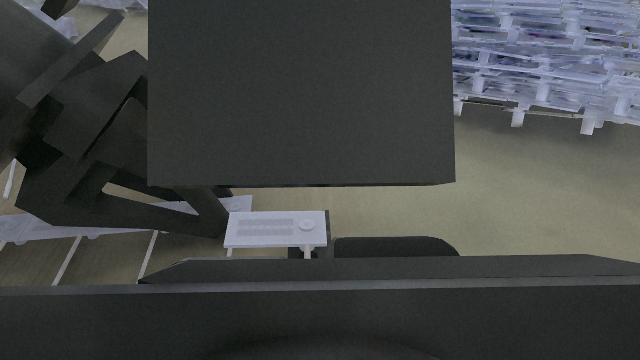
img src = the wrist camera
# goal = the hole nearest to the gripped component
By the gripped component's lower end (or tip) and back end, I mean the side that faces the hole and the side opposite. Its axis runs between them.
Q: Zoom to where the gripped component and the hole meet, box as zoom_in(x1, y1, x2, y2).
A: zoom_in(270, 210, 370, 310)
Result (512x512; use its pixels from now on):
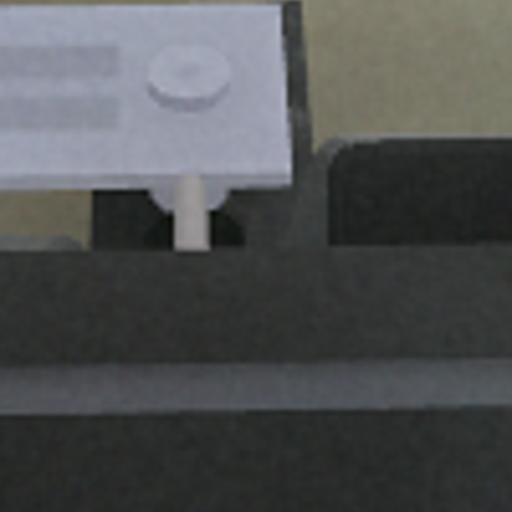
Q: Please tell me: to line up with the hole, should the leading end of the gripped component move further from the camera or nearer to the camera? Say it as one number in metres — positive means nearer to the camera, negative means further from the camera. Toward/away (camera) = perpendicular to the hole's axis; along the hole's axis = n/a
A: +0.0028
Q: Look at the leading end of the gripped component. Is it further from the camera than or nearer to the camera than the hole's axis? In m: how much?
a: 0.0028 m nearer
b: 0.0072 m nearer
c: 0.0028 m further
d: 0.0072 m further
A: c
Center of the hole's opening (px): (193, 243)
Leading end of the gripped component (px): (189, 189)
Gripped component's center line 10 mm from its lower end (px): (188, 90)
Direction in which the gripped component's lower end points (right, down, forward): [-0.01, 0.83, 0.56]
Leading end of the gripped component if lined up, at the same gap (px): (189, 213)
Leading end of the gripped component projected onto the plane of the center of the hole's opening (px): (193, 218)
